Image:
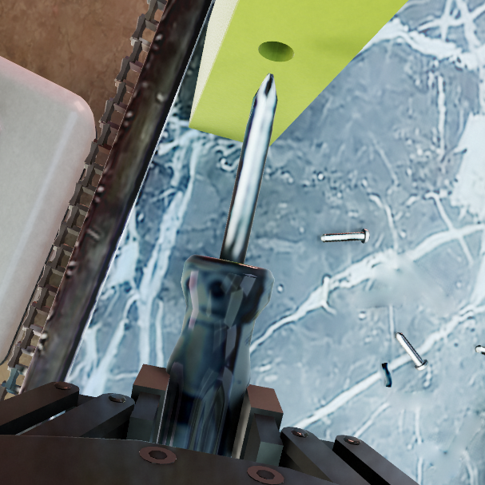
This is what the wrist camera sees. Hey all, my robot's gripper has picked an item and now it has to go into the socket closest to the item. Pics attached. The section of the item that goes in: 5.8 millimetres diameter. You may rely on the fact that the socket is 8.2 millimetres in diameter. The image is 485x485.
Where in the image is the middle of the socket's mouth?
(276, 51)
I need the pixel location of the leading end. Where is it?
(270, 74)
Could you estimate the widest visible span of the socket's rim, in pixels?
37 px
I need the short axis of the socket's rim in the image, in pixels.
20 px
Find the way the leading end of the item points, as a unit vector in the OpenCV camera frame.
[0.20, -0.96, -0.18]
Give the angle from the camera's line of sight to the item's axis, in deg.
71°
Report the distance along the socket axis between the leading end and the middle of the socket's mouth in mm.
7.0 mm
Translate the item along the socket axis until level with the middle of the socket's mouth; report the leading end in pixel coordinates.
(277, 41)
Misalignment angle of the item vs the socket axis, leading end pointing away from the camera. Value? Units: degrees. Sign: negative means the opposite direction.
-7
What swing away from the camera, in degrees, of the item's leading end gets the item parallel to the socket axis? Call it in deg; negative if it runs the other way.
7
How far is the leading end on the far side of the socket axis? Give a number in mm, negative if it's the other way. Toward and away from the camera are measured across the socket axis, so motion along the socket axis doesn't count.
-4.2
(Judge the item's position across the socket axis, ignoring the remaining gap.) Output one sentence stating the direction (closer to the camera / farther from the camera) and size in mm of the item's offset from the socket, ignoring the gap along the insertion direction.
The item is 4.2 mm closer to the camera.
